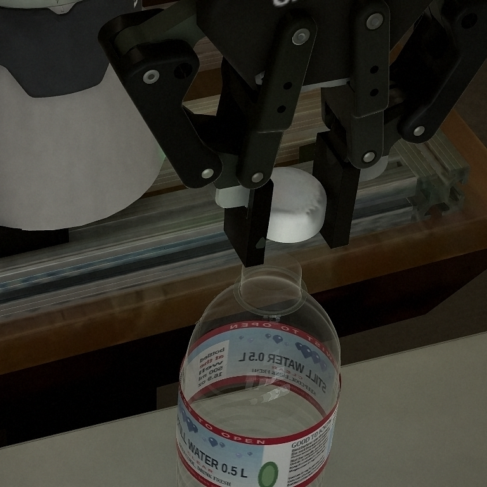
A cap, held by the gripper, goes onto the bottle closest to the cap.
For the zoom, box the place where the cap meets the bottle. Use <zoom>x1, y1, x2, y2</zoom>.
<zoom>190, 170, 360, 340</zoom>
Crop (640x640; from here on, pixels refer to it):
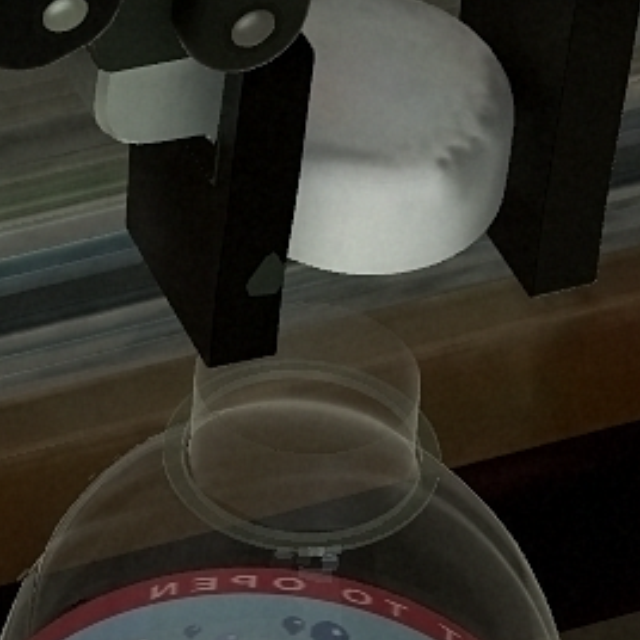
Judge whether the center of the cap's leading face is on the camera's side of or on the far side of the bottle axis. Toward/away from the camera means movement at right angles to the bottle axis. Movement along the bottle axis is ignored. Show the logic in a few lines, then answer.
Bottom at (355, 170), bottle at (307, 376)
Gap along the axis ≈ 31.0 mm
Pushed straight on, it lands at (334, 412)
Its miss has a component of 33.1 px towards the camera
Scale that way ≈ 6.82 px/mm
Offset = 33.1 / 6.82 = 4.9 mm
So: camera's side
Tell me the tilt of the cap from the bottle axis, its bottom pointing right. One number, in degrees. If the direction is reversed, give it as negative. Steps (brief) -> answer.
Bottom at (355, 170)
10 mm back along its center line: (366, 94)
If it were straight, that would be at (361, 88)
The difference has a component of 5.5 px right
At about 10.74 px/mm, that's 5.5 / 10.74 = 0.5 mm
Its back end leans asin(0.5 / 10) = 3° that way, so its bottom points left
So: -3
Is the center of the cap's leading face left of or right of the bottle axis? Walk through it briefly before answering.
Bottom at (355, 170), bottle at (307, 376)
Gap along the axis ≈ 31.0 mm
Pushed straight on, it lands at (334, 412)
Its miss has a component of 30.3 px right
Scale that way ≈ 10.17 px/mm
Offset = 30.3 / 10.17 = 3.0 mm
So: right
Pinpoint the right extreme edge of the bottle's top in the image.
(421, 386)
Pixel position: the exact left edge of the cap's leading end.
(205, 152)
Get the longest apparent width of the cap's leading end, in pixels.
300 px
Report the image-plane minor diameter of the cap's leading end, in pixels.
209 px
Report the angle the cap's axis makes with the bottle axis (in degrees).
6°
